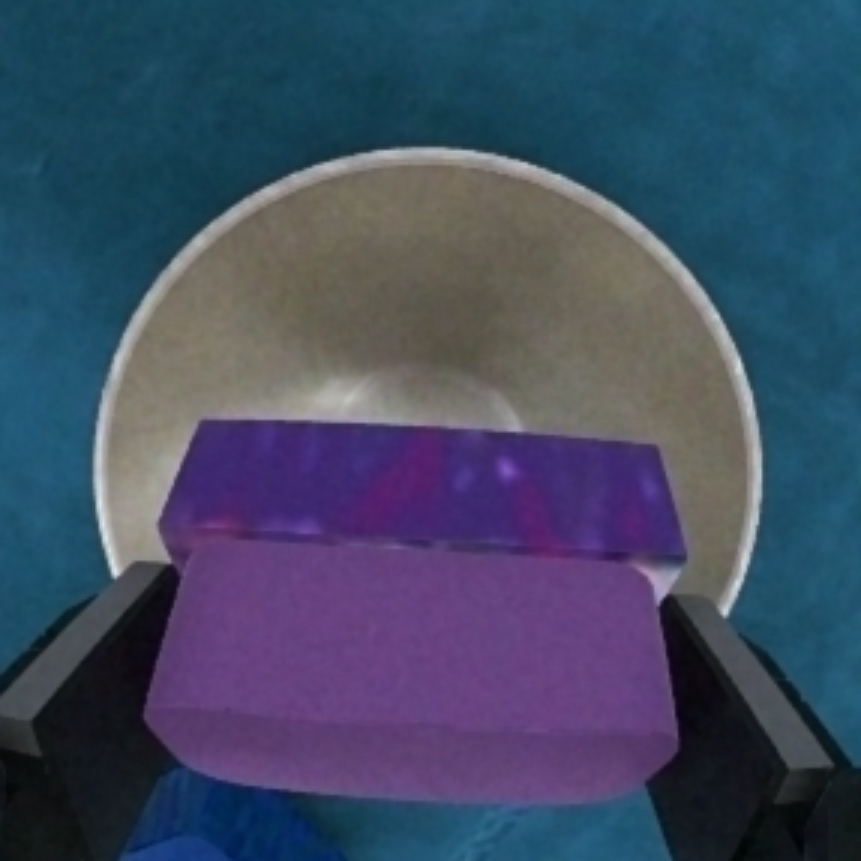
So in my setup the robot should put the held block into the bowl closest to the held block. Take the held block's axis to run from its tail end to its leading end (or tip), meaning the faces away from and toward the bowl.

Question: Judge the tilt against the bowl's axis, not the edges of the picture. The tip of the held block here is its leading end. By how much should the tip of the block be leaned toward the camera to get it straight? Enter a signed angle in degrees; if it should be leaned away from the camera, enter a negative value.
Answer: -31°
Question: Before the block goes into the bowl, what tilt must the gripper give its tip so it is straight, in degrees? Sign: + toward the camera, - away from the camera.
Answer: -31°
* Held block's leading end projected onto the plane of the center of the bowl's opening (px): [426, 490]
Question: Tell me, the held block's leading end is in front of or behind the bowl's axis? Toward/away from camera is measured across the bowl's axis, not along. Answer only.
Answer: In front
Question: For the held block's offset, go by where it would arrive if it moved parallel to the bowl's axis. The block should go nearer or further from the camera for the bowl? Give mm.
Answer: Further, 5 mm.
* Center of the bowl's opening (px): [422, 520]
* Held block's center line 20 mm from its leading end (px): [418, 626]
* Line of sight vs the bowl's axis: 18 degrees
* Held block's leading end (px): [424, 507]
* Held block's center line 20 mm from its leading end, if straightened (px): [419, 557]
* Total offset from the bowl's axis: 5 mm
